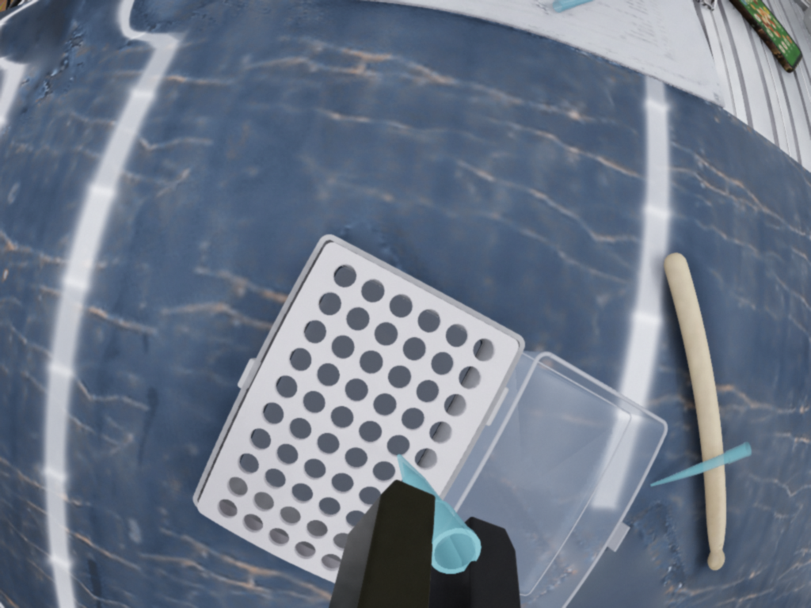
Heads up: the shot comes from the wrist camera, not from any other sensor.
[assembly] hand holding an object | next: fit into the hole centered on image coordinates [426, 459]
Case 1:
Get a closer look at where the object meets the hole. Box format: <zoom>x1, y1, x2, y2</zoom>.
<zoom>320, 400, 460, 540</zoom>
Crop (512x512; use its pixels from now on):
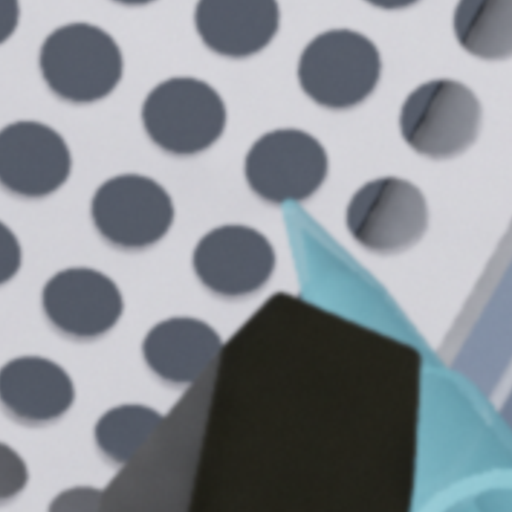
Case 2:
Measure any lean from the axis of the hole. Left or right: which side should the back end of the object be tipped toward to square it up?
Left
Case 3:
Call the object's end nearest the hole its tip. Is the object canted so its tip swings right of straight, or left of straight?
Left
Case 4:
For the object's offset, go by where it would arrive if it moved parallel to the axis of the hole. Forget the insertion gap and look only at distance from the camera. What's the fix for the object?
Move it away from the camera.
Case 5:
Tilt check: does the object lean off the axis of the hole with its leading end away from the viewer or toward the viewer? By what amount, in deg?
1° away
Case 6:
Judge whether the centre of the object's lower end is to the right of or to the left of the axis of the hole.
left
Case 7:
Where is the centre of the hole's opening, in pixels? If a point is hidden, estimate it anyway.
[388, 217]
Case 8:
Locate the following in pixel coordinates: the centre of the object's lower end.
[289, 207]
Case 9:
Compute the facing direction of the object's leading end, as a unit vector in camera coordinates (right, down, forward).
[-0.15, 0.12, 0.98]
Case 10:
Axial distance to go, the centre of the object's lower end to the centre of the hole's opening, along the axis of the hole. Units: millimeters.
1.6 mm
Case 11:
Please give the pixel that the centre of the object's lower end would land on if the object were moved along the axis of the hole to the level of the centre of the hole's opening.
[288, 202]
